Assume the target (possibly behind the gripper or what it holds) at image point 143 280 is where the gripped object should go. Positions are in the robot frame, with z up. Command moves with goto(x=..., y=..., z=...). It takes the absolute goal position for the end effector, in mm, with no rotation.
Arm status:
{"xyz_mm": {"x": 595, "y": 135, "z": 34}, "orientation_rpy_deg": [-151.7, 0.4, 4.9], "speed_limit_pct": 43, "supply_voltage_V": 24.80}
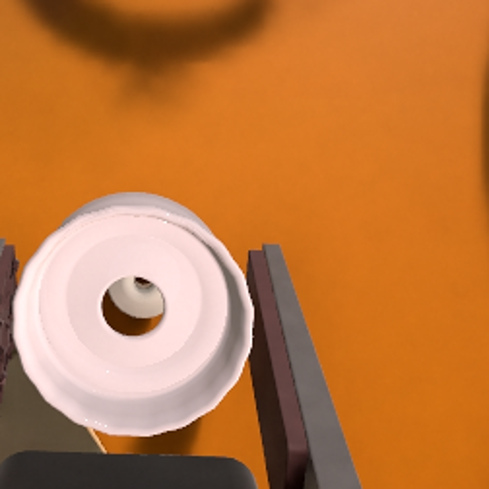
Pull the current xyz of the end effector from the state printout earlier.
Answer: {"x": 595, "y": 135, "z": 34}

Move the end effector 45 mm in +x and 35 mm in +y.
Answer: goto(x=640, y=170, z=34)
